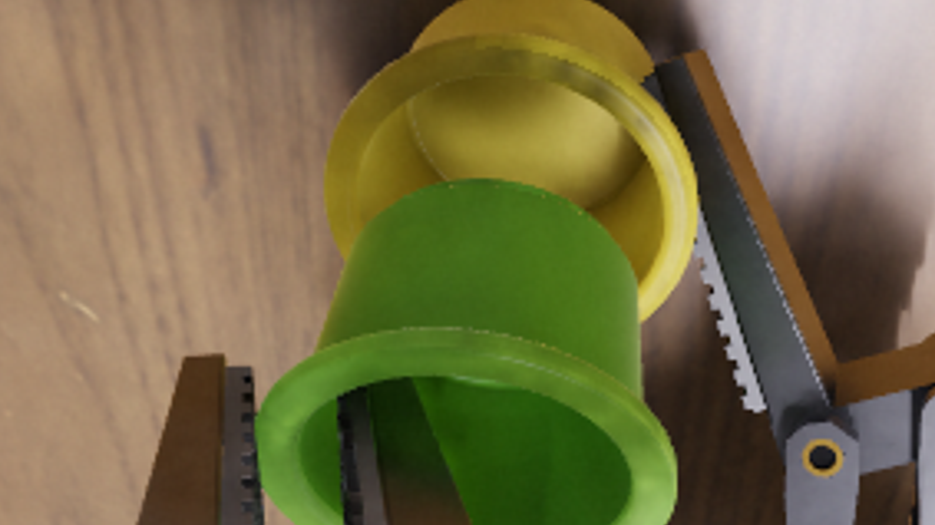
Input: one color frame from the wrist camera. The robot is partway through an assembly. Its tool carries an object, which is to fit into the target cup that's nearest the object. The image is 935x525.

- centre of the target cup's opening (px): (507, 217)
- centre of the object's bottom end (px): (494, 276)
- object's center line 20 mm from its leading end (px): (477, 391)
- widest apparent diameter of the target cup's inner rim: 310 px
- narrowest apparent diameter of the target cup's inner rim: 257 px
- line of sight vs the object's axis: 47 deg
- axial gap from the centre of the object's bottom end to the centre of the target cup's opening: 14.2 mm

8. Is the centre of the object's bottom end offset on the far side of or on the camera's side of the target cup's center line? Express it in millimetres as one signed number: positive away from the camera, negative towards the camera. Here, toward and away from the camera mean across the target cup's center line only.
0.4

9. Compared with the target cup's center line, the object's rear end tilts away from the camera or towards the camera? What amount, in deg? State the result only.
10 deg away

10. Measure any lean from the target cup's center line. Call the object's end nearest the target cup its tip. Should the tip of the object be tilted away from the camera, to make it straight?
Yes

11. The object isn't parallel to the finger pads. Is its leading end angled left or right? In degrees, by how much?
15 deg right

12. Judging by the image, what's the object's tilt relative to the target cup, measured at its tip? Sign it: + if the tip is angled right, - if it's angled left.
-2°
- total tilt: 11 deg
